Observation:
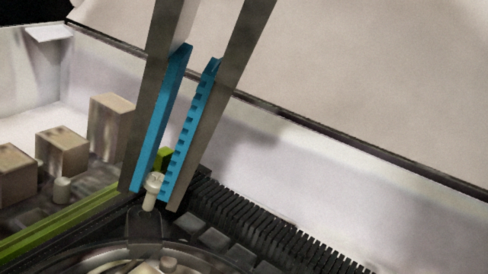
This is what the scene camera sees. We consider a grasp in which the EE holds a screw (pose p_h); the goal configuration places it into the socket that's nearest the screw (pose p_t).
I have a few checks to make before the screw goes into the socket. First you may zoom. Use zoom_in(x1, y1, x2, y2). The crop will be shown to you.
zoom_in(70, 130, 170, 230)
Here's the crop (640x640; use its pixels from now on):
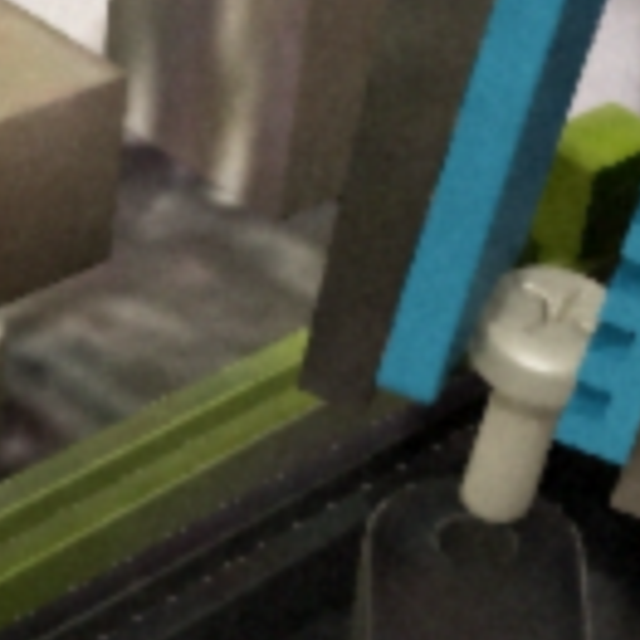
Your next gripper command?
Swing the screw's top 5° left and 8° to the far side, pivoting on its leading end. Shift the screw 0.7 mm left and 1.8 mm to the near side. Then guide it straight in.
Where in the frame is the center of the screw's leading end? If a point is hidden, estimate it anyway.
(494, 499)
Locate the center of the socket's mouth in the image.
(475, 539)
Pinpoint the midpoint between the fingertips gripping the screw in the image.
(541, 352)
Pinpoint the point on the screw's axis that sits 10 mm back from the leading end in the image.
(534, 378)
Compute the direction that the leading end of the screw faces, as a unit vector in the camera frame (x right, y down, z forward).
[-0.35, 0.76, 0.55]
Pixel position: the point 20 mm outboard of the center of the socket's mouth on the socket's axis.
(527, 245)
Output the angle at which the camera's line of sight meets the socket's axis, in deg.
50
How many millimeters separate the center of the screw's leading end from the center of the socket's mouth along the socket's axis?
1.5 mm
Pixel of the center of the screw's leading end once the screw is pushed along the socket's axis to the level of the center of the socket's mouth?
(491, 520)
